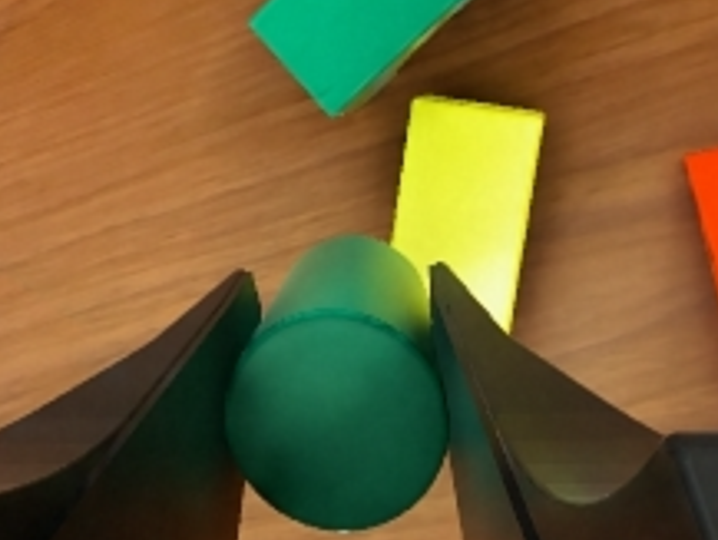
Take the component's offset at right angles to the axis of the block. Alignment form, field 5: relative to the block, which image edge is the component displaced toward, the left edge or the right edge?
Left edge

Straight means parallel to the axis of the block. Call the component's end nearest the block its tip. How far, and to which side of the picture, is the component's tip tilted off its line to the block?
10.7° to the left

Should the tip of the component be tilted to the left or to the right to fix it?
The tip should be tilted to the right.

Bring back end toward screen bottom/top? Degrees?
Toward screen bottom, 2.4°

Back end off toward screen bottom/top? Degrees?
Toward screen top, 2.4°

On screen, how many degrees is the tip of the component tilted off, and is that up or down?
2.4°, down

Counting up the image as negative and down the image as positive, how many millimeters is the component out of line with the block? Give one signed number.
+8.7 mm

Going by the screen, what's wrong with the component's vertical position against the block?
It's low

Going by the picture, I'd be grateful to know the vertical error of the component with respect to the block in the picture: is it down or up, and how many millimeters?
Down, 8.7 mm
